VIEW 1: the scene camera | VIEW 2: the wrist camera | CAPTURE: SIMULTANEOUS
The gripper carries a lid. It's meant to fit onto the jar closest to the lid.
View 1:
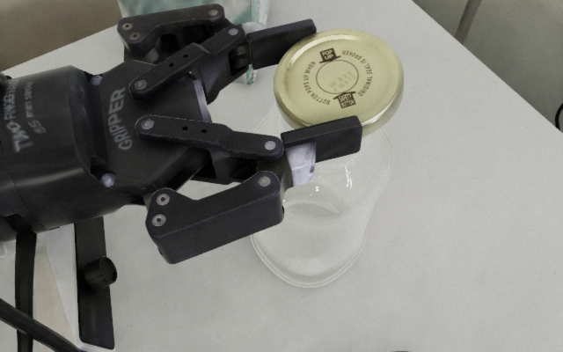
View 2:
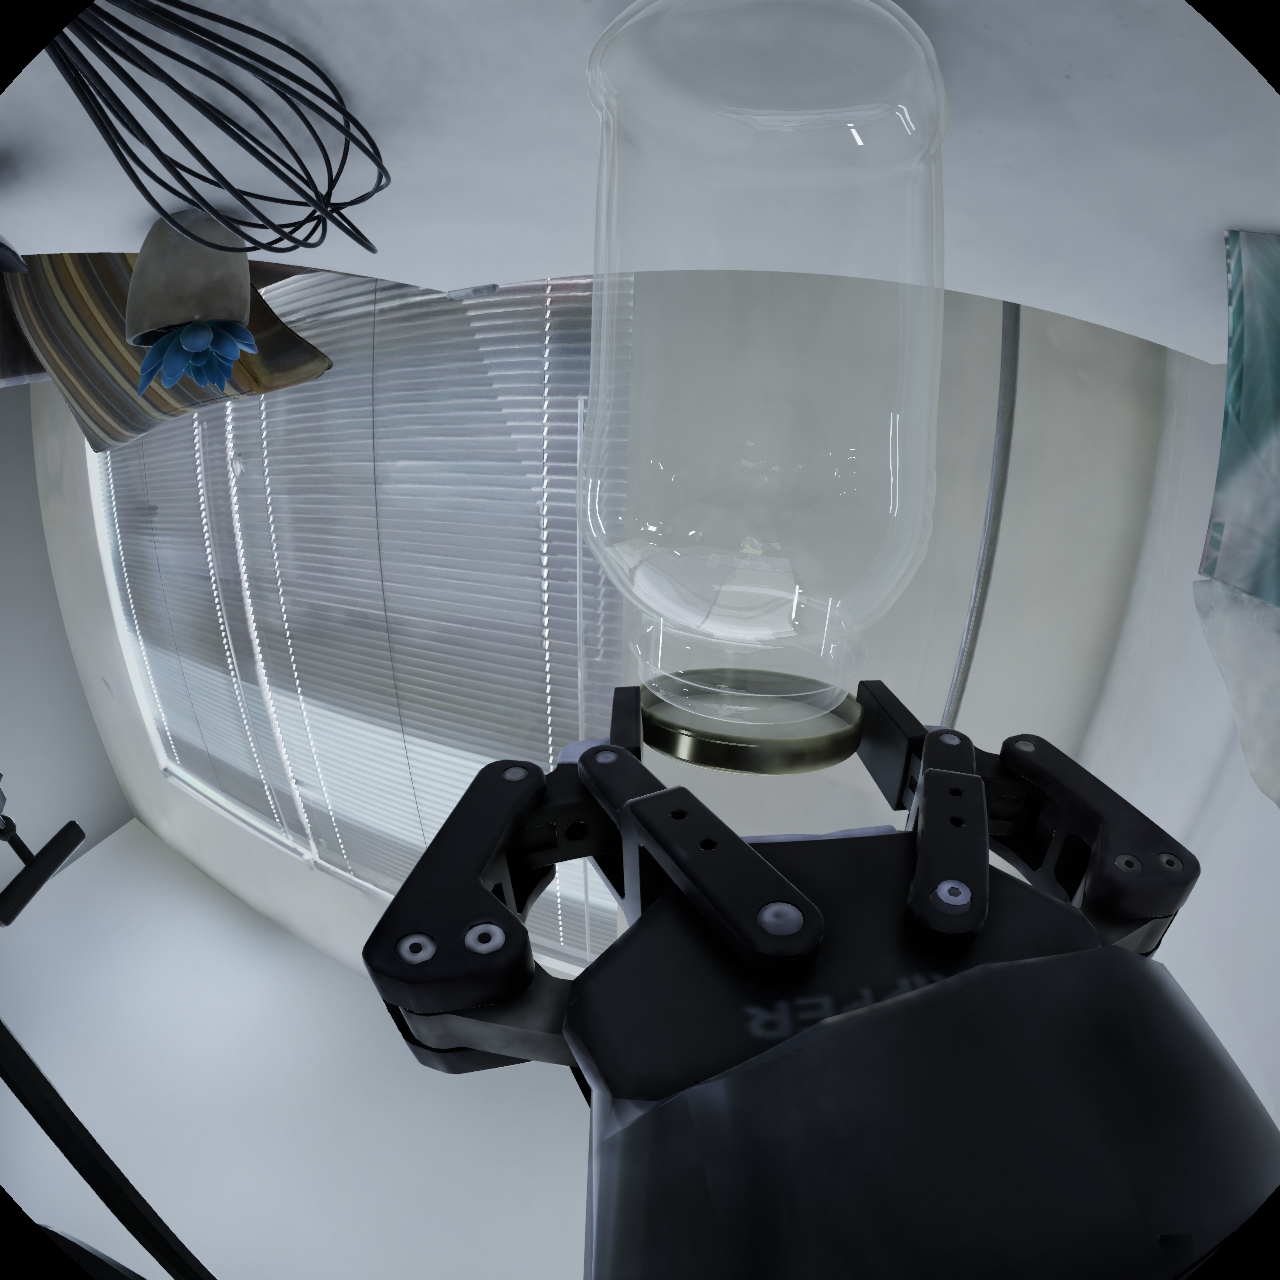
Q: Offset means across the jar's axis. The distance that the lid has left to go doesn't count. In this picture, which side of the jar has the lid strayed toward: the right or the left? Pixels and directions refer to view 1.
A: It has strayed toward the right.
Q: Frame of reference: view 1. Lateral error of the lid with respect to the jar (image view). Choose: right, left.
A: Right
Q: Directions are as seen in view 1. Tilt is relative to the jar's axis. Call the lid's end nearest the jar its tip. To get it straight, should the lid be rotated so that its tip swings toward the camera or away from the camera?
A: Toward the camera
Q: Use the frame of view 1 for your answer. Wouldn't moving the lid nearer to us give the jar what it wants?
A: Yes
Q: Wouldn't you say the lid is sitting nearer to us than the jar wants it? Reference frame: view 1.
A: No
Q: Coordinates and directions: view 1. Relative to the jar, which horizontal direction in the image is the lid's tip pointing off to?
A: Right
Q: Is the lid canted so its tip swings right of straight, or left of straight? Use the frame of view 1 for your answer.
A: Right
